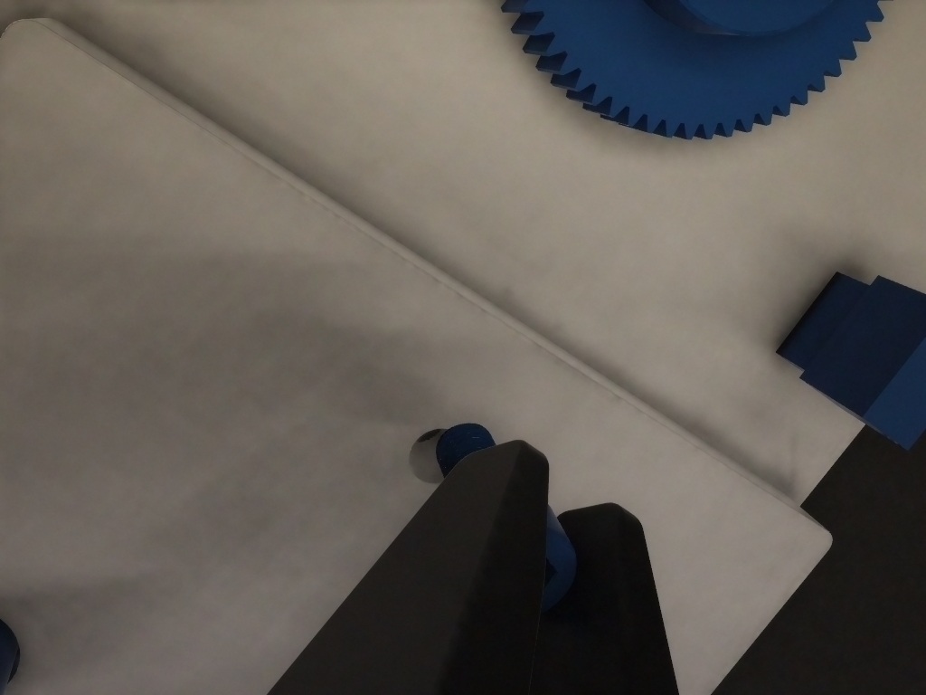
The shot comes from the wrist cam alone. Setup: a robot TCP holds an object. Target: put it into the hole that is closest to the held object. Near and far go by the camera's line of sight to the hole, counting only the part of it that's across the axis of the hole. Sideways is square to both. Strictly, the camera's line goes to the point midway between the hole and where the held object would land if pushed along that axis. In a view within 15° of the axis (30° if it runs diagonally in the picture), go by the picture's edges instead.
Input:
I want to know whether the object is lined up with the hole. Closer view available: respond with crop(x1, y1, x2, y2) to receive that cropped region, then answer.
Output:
crop(320, 280, 560, 520)
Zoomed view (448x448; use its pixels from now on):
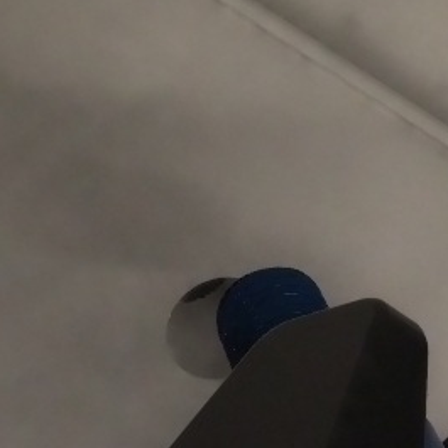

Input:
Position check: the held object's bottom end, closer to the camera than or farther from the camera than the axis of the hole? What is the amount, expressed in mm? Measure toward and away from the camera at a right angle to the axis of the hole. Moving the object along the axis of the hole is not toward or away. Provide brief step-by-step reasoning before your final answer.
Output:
Leading end at (268, 310), hole at (222, 329)
Gap along the axis ≈ 9.1 mm
Pushed straight in, it lands at (238, 258)
Its miss has a component of 54.3 px closer to the camera
Scale that way ≈ 10.97 px/mm
Offset = 54.3 / 10.97 = 4.9 mm
Final answer: Closer, 4.9 mm

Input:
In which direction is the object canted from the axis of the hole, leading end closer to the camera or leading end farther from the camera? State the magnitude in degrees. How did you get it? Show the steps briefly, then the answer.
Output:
If it were straight, the object would be seen about 31° from end-on
It's seen about 34° from end-on
Its tail end leans 34 - 31 = 3° farther from the camera, so its leading end points closer to the camera
Final answer: Closer, 3°
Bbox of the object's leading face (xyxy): [214, 262, 321, 357]
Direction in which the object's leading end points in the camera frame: [-0.23, -0.41, 0.88]
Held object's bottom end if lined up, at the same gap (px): (251, 385)
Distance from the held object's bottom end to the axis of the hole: 6.2 mm
